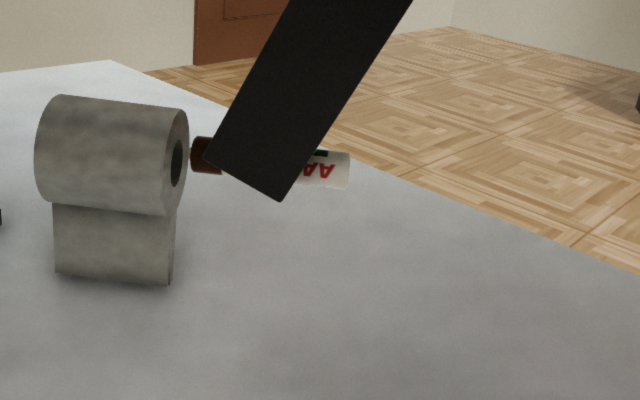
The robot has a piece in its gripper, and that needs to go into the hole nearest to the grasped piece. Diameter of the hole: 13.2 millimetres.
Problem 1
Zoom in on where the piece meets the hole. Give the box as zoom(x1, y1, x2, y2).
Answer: zoom(110, 100, 250, 240)
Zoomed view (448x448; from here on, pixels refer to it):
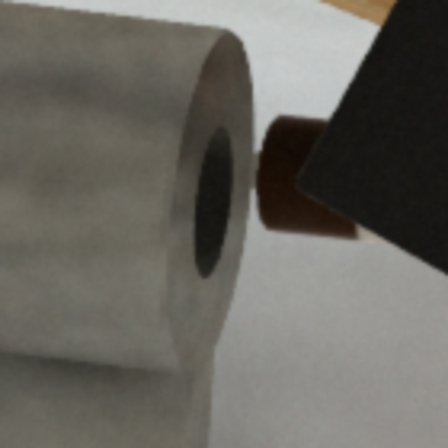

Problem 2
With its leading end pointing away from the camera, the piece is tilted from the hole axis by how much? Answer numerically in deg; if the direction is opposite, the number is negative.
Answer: 1.1

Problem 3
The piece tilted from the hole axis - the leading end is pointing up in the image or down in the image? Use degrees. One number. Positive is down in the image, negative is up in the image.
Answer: 0.6

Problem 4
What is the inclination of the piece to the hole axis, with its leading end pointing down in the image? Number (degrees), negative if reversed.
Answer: 0.6

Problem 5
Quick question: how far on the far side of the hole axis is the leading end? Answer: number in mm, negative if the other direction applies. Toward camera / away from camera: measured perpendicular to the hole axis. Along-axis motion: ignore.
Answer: 0.4
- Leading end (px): (254, 170)
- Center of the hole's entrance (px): (213, 202)
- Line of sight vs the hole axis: 77.2°
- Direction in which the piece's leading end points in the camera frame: [-0.99, -0.11, 0.03]
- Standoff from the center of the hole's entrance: 3.1 mm
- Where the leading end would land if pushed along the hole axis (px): (219, 166)
